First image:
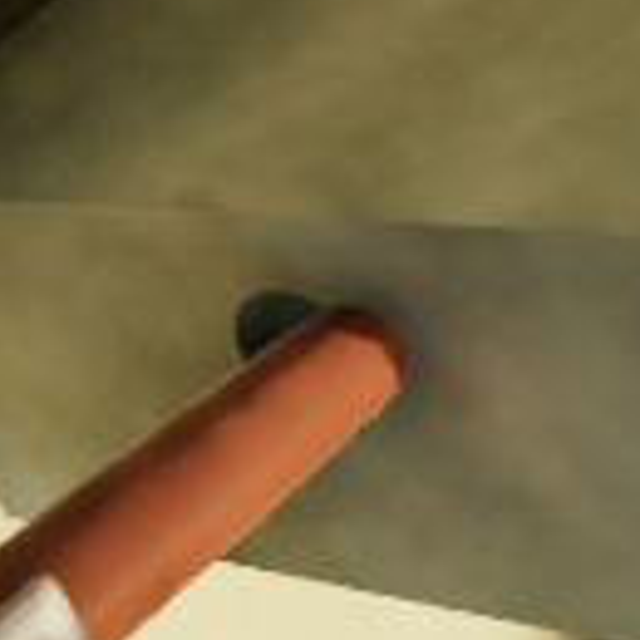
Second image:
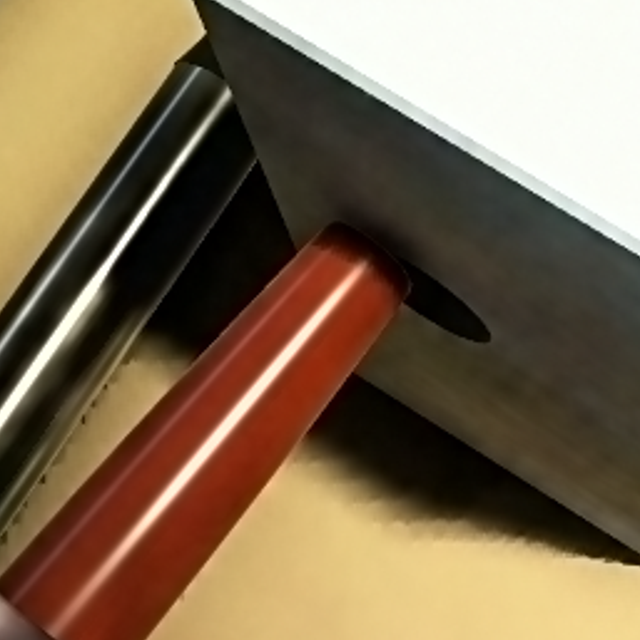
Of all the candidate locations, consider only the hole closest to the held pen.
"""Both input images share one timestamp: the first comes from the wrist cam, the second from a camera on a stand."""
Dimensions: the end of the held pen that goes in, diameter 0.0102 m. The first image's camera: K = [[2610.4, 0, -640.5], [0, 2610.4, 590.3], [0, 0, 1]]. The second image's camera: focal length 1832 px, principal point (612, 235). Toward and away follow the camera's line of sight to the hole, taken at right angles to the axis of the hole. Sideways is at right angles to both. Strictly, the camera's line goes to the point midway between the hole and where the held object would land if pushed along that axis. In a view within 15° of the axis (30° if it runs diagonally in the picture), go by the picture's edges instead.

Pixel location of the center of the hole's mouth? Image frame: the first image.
(308, 362)

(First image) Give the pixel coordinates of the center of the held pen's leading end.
(365, 345)

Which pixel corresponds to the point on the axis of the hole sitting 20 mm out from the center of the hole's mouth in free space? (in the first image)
(133, 529)

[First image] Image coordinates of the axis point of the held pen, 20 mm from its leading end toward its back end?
(174, 501)

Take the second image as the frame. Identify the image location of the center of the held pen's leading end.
(374, 251)

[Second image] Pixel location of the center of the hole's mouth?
(420, 293)

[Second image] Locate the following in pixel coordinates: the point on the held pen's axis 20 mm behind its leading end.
(193, 466)

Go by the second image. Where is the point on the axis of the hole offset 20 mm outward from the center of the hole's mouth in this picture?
(265, 510)

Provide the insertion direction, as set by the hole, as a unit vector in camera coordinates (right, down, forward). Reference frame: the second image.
[0.54, -0.79, 0.30]

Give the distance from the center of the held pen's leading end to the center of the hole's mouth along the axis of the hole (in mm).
0.8

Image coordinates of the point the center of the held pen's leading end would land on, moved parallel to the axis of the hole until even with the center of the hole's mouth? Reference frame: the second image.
(380, 242)

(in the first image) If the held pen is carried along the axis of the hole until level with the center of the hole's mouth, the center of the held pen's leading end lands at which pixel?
(372, 339)

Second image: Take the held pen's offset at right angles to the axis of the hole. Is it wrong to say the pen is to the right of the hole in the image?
Yes

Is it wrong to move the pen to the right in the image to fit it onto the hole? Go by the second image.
No

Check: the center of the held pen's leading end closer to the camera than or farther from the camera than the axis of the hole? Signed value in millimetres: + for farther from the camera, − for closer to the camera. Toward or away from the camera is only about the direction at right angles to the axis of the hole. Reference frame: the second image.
-6.1

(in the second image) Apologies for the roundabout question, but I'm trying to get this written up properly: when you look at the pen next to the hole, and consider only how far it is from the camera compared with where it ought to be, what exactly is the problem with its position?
It's too close to the camera

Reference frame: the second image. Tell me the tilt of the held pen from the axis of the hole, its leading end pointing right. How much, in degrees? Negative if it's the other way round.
4

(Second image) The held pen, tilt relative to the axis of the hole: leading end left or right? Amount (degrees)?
4° right

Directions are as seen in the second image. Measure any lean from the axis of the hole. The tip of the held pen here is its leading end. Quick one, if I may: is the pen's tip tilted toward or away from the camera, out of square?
Toward

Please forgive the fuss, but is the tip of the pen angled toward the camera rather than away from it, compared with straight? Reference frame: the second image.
Yes

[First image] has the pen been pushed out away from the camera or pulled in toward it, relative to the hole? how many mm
pulled in toward the camera, 7.4 mm

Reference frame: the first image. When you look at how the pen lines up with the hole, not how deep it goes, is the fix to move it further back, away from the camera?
Yes
